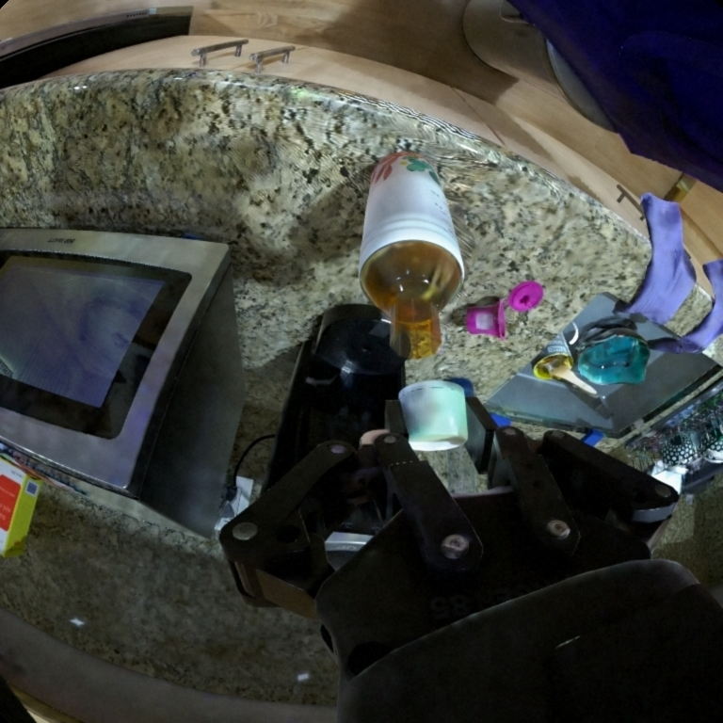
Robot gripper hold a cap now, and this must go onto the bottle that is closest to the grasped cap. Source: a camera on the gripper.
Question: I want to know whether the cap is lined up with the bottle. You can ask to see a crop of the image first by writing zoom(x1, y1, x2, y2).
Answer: zoom(360, 290, 540, 470)
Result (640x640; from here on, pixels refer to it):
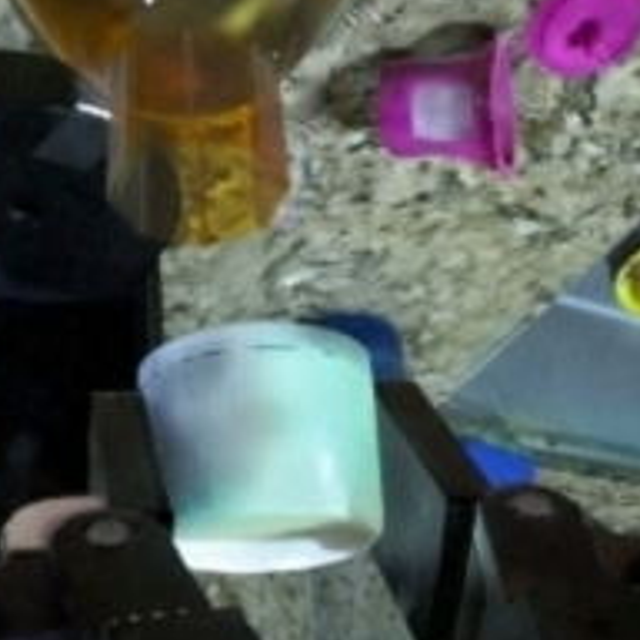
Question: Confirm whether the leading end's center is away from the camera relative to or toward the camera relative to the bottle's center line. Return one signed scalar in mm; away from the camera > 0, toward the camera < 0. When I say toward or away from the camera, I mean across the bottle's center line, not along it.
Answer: 4.4
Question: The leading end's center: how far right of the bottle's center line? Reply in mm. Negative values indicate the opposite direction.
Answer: 6.8
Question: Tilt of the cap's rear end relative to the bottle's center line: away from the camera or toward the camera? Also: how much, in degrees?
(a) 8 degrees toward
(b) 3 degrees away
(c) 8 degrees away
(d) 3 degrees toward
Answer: c
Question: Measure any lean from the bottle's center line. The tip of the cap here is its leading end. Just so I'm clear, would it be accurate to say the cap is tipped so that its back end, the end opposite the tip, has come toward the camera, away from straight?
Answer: No
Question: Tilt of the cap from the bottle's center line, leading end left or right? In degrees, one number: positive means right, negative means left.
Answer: 0
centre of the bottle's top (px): (198, 193)
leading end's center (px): (253, 370)
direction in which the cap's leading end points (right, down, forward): [0.04, -0.88, 0.47]
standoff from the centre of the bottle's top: 27.5 mm
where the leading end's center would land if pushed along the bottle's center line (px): (245, 209)
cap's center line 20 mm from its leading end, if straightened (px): (259, 504)
